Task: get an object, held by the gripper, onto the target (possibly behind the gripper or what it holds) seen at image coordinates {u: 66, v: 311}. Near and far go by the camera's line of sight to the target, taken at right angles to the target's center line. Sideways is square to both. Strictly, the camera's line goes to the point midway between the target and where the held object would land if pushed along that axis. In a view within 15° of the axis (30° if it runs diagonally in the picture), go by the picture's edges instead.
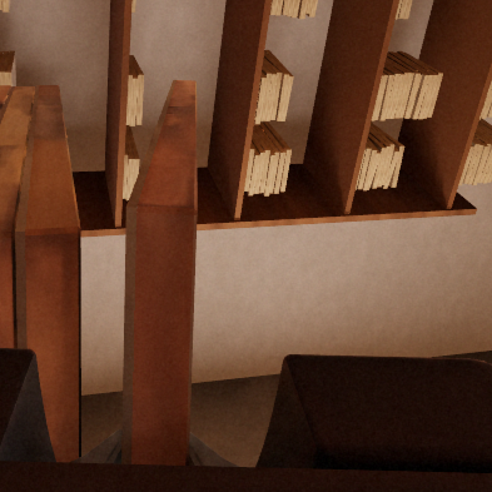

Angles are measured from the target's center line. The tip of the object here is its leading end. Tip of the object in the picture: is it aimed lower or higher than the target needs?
higher
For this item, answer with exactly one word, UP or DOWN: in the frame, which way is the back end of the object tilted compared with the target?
DOWN
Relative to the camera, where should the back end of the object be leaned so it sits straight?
Away from the camera
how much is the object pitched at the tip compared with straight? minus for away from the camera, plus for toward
-13°
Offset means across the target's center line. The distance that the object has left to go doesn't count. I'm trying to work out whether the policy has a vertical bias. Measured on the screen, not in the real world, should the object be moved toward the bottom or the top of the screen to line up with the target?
Top
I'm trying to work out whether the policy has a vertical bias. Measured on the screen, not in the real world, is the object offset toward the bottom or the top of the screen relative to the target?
Bottom
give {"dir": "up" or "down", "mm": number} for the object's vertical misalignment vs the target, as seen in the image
{"dir": "down", "mm": 2}
